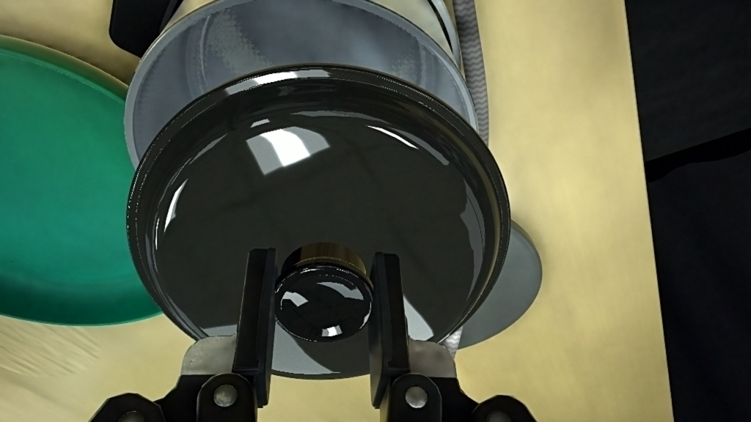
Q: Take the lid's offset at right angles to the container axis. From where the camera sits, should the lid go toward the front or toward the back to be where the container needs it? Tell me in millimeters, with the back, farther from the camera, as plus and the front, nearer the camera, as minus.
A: -8.4 mm
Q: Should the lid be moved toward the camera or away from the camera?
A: toward the camera
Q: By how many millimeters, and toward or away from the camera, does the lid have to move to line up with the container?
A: 8.4 mm toward the camera.
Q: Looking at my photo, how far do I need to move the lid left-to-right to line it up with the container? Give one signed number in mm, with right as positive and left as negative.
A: -7.8 mm
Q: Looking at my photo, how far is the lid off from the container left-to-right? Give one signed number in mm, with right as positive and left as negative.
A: +7.8 mm
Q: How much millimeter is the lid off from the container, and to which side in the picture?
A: 7.8 mm to the right
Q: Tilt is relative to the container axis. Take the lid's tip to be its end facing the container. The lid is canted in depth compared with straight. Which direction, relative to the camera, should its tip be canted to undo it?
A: Toward the camera
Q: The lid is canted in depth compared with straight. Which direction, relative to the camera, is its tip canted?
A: Away from the camera
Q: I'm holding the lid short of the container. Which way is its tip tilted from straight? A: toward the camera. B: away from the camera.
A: B
